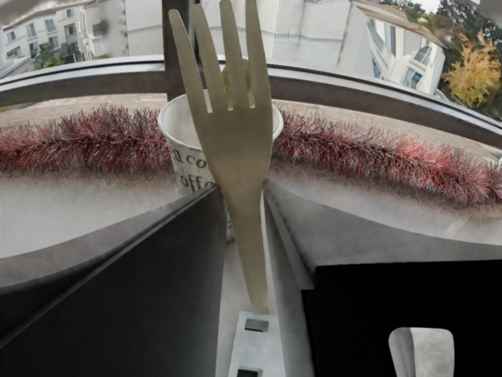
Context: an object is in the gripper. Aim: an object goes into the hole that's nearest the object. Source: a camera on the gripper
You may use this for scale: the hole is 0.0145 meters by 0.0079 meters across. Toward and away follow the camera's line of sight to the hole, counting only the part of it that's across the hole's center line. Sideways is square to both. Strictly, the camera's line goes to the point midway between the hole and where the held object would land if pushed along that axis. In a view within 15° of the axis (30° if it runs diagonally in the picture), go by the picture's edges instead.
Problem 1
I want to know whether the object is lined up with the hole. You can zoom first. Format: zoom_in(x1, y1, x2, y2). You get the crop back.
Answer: zoom_in(200, 250, 300, 350)
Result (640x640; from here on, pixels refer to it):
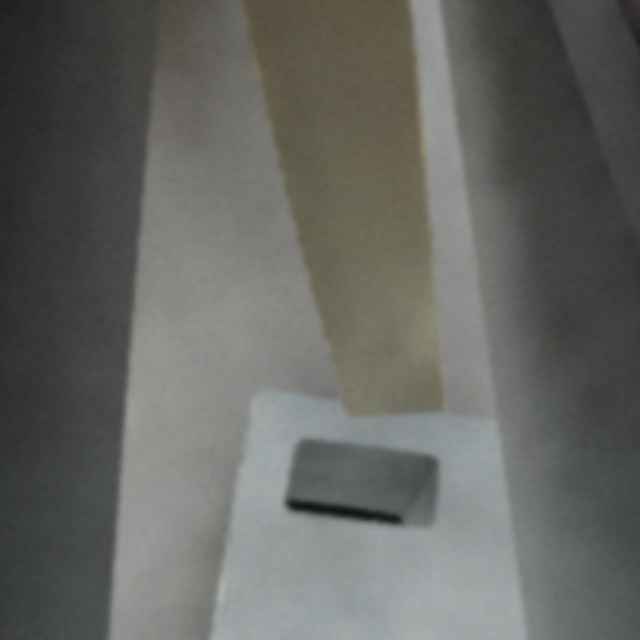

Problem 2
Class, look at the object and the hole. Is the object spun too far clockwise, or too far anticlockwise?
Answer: anticlockwise

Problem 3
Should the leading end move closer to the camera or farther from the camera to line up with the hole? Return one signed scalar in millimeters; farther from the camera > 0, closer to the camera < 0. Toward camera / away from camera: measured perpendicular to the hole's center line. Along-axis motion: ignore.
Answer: -7

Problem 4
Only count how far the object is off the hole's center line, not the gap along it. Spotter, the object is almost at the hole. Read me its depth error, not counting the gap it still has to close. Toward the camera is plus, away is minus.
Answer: -7 mm

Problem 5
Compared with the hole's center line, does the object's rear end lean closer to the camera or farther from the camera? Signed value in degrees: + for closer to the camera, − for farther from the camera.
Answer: -1

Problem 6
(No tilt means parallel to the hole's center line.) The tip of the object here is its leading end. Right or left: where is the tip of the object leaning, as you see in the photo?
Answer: right

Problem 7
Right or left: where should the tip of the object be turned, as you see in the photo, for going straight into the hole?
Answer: left

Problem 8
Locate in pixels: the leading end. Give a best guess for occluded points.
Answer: [395, 400]

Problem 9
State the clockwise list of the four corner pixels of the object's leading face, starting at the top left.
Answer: [344, 388], [446, 382], [447, 411], [345, 417]

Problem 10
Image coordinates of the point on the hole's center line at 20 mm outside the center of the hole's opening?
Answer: [389, 427]

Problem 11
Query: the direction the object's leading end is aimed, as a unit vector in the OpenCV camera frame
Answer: [0.10, 0.78, 0.62]

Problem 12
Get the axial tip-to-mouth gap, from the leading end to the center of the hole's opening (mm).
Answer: 8 mm

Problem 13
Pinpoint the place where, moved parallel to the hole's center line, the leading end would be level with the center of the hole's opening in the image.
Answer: [386, 421]
